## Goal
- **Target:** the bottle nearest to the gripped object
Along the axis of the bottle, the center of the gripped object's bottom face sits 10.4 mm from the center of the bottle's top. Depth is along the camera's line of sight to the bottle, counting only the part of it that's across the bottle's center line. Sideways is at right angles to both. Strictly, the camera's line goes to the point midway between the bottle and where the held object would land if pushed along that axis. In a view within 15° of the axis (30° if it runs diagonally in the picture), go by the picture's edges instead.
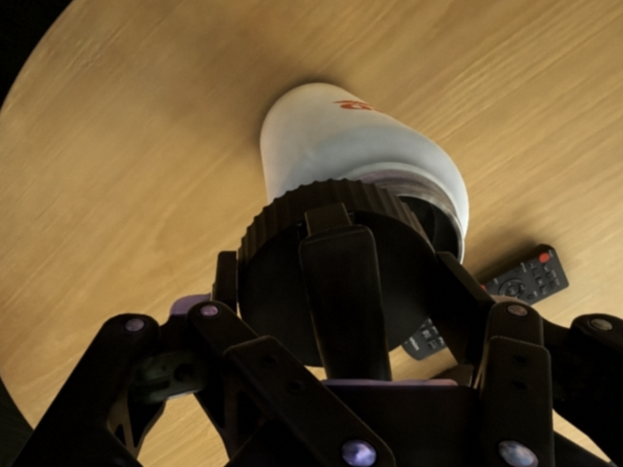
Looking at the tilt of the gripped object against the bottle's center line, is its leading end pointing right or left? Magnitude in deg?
Right, 5°
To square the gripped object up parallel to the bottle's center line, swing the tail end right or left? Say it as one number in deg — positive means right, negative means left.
5
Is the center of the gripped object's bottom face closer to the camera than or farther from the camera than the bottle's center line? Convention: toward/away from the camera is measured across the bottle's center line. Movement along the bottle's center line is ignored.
Closer
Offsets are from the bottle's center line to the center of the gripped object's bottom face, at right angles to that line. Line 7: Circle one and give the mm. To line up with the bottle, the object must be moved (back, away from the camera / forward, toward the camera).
Back, away from the camera, 17.0 mm
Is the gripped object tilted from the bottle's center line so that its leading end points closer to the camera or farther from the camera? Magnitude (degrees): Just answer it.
Closer, 8°
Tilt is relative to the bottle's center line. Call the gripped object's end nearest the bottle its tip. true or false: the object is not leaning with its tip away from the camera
true
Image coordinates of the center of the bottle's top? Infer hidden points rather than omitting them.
(391, 260)
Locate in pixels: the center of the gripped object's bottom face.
(329, 263)
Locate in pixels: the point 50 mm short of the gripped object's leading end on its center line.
(355, 364)
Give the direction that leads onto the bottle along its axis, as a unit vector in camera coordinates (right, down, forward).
[-0.02, -0.46, 0.89]
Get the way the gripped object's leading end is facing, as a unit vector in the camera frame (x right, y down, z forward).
[-0.02, -0.59, 0.80]
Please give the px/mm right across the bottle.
2.6
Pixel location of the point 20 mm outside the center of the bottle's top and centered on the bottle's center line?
(407, 284)
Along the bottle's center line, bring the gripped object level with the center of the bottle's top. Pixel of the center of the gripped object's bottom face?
(324, 251)
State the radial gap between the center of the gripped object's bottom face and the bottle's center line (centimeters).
2.72 cm
